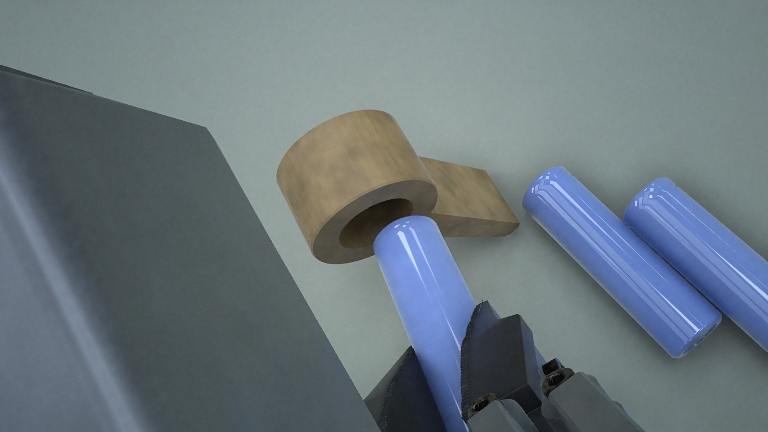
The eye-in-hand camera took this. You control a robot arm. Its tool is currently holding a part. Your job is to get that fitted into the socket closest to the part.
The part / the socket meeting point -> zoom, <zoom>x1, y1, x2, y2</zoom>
<zoom>300, 190, 540, 430</zoom>
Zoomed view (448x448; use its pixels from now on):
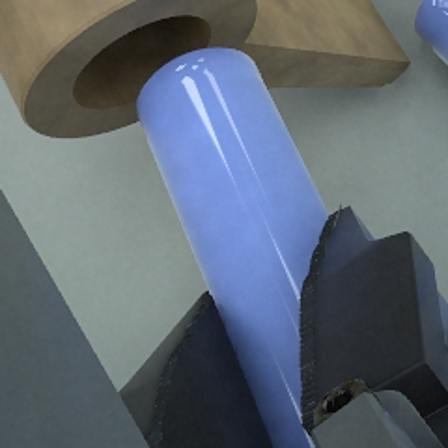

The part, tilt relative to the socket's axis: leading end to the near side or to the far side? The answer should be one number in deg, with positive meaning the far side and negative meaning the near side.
14

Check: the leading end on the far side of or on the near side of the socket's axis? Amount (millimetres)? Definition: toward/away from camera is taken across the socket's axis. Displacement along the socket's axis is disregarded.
3 mm to the far side

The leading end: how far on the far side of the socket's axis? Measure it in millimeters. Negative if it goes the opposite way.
3

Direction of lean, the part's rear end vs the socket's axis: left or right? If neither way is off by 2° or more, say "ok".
Left

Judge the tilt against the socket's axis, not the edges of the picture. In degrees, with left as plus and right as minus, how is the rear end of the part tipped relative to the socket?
+4°

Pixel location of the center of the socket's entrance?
[142, 63]

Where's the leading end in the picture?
[195, 87]

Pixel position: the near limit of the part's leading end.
[177, 51]

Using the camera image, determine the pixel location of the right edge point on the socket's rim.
[210, 26]

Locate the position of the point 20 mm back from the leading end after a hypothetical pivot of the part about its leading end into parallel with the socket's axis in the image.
[262, 206]

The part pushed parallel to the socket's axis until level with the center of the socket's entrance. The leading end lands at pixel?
[176, 55]
